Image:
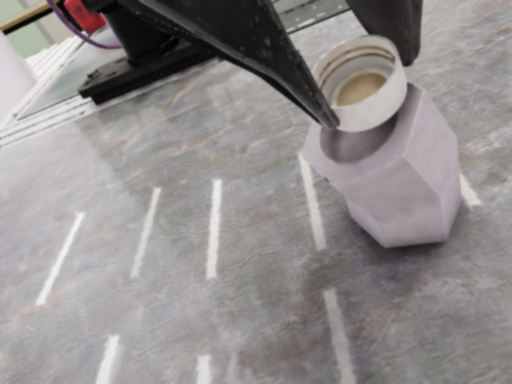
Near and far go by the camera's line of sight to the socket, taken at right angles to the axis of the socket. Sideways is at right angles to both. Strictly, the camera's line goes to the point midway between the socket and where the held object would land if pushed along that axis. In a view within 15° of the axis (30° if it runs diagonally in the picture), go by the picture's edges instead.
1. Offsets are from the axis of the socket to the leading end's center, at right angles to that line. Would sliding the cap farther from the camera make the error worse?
Yes
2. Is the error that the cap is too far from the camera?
Yes
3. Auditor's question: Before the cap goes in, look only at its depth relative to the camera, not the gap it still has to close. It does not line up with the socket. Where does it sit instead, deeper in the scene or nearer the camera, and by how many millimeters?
Deeper in the scene, 3.0 mm
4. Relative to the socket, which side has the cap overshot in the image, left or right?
Right
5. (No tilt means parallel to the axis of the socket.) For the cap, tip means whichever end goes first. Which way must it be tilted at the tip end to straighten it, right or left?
right
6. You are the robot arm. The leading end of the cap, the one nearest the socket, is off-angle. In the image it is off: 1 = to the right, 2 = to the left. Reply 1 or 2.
2
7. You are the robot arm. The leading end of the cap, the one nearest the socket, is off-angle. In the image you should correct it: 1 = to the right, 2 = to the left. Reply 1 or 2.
1
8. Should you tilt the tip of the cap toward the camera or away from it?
toward
